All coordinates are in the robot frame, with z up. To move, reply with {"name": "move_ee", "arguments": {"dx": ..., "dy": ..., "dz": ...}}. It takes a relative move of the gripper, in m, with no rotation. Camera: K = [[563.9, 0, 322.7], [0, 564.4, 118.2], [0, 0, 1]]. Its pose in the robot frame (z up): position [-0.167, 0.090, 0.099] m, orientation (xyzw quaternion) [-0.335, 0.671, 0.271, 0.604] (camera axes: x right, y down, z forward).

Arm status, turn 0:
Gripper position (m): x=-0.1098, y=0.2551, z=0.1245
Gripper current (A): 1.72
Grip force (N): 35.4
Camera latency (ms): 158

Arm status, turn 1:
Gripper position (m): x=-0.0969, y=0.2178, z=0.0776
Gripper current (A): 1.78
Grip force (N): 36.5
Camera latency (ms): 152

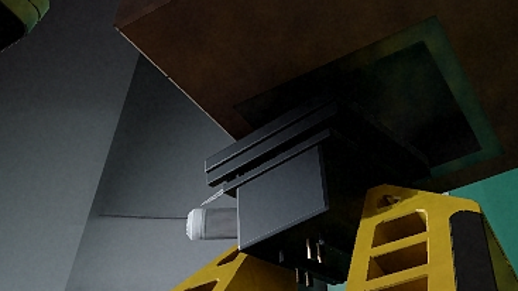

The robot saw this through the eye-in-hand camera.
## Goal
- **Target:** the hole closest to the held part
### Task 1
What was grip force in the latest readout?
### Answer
36.5 N
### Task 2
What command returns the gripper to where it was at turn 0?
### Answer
{"name": "move_ee", "arguments": {"dx": -0.0129, "dy": 0.0373, "dz": 0.0469}}
